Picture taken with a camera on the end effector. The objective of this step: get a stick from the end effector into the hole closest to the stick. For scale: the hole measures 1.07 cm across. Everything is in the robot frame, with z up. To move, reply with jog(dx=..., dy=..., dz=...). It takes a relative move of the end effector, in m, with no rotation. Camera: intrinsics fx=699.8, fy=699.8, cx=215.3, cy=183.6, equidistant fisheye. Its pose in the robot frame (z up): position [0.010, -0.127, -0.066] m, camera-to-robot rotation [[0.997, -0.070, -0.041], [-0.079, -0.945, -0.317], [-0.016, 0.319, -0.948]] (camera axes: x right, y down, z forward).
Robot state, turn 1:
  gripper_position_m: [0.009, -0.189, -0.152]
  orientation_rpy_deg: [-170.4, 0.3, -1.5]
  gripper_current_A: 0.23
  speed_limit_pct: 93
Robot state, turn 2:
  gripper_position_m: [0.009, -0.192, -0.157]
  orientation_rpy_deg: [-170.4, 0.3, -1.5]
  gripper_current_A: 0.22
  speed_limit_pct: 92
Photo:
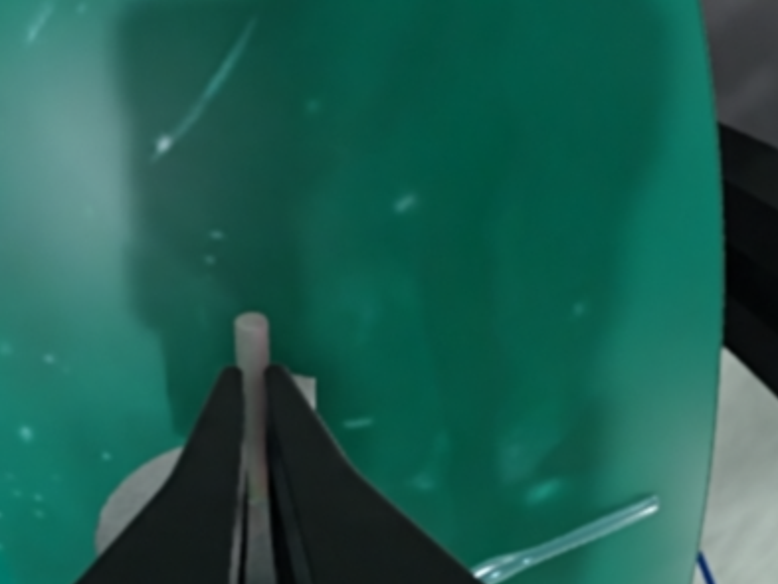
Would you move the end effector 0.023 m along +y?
jog(dx=0.000, dy=0.023, dz=0.000)
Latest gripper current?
0.22 A
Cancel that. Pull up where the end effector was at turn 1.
[0.009, -0.189, -0.152]
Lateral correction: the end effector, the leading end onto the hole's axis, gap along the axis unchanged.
jog(dx=-0.004, dy=0.000, dz=0.002)
